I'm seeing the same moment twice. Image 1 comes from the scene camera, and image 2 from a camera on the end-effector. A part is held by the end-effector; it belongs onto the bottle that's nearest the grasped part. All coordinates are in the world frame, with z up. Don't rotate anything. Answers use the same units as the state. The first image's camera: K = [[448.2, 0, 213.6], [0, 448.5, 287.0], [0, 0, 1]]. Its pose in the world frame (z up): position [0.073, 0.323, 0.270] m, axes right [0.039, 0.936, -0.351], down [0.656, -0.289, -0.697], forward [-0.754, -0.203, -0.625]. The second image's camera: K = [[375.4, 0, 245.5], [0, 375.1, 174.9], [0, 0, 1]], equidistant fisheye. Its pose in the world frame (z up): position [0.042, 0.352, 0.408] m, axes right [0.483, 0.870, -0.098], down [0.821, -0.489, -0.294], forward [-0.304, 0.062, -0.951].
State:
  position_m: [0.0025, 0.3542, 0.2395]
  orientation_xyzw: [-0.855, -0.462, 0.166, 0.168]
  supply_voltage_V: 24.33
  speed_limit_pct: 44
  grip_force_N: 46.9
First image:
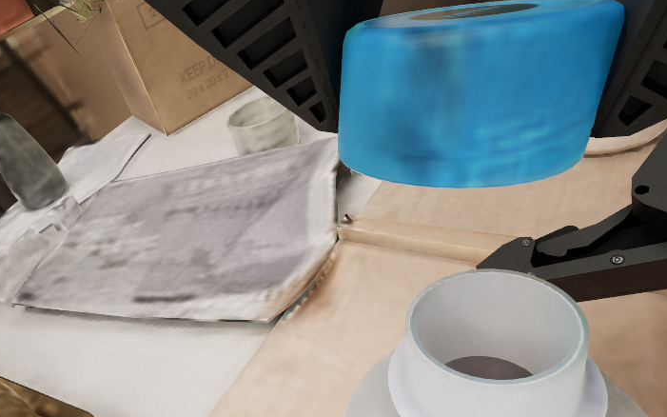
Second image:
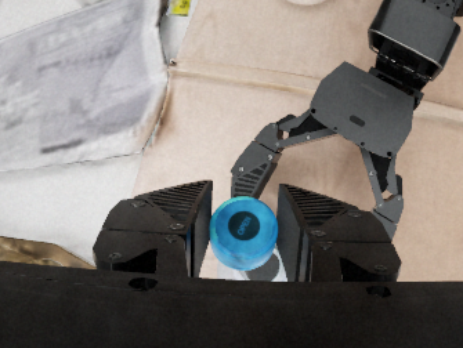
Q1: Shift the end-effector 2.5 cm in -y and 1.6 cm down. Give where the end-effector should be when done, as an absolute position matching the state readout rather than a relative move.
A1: [0.0025, 0.3292, 0.2235]
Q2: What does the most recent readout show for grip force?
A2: 46.9 N
